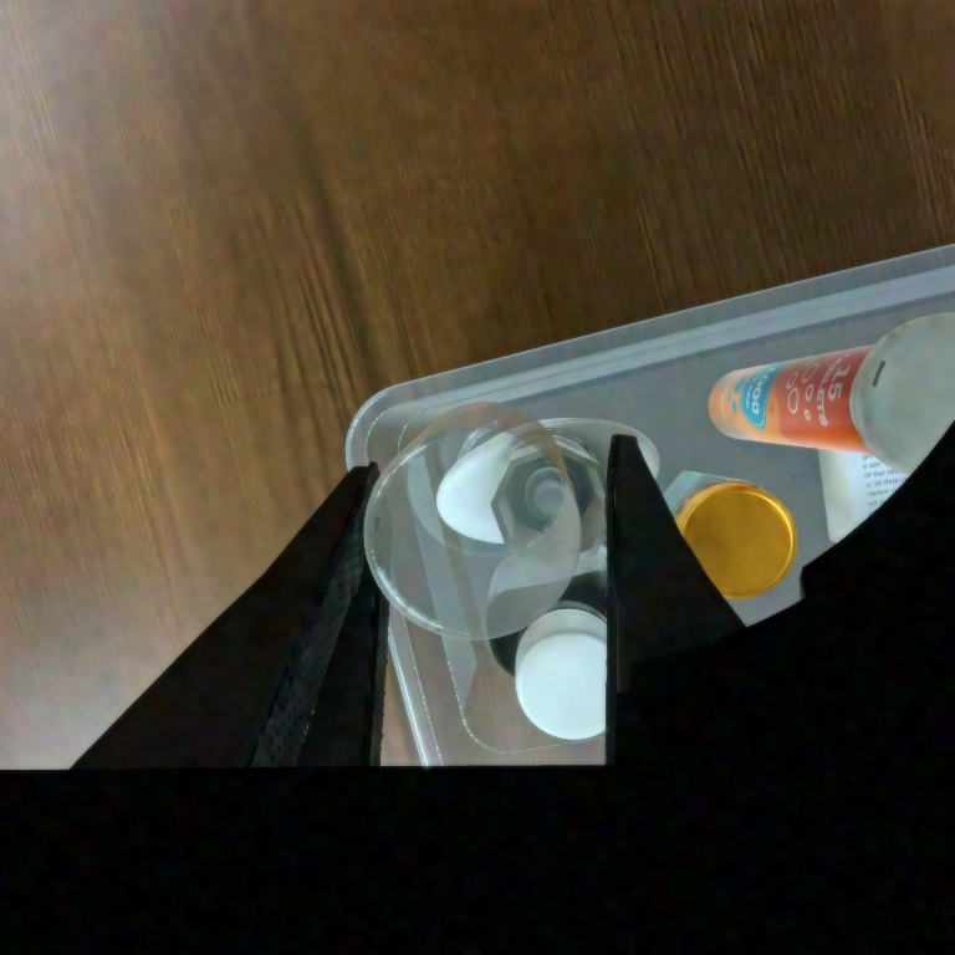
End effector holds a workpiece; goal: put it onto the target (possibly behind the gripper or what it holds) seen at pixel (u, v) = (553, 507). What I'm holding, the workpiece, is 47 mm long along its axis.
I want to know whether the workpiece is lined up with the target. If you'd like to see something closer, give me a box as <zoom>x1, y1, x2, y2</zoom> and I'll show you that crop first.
<zoom>220, 240, 630, 650</zoom>
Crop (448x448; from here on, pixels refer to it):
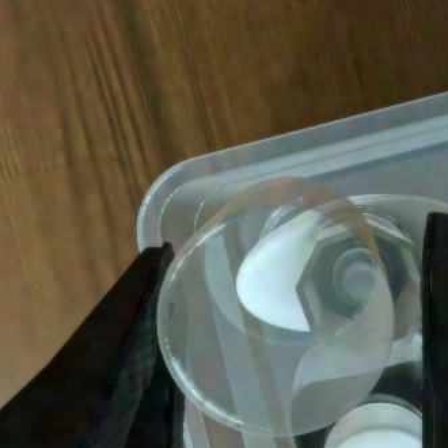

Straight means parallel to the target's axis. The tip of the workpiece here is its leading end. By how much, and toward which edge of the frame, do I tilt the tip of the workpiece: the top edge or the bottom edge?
4° toward the bottom edge

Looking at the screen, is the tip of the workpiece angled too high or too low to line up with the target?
Too high

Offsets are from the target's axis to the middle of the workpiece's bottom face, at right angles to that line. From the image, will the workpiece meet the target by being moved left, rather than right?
No

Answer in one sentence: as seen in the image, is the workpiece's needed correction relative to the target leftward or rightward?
Its needed correction is rightward.

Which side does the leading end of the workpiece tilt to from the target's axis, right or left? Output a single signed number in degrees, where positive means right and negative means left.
-1

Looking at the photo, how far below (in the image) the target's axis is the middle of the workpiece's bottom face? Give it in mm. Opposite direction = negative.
-5.9

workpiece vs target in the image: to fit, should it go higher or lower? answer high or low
low
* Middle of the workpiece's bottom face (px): [290, 263]
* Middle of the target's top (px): [364, 292]
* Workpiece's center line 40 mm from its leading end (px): [277, 313]
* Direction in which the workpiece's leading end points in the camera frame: [0.06, -0.16, 0.99]
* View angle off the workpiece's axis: 10°
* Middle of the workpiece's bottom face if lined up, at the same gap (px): [365, 295]
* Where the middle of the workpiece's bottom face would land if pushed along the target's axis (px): [292, 260]
